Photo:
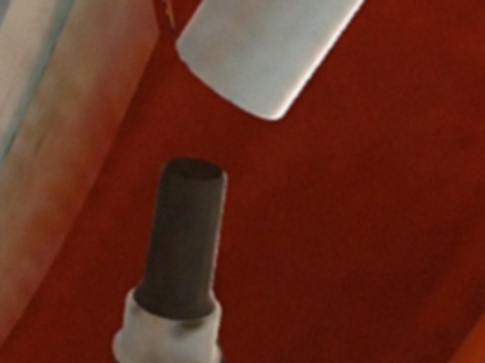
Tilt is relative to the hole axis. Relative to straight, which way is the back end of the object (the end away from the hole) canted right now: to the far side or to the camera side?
Far side
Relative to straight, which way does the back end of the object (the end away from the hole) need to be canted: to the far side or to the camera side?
Camera side
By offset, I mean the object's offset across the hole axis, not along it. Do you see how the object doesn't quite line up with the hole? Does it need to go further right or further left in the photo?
It needs to go further left.
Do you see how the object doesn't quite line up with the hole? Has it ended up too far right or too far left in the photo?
It's ended up too far right.
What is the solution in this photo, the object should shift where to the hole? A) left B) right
A
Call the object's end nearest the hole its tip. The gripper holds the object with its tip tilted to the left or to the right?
The tip is tilted to the left.
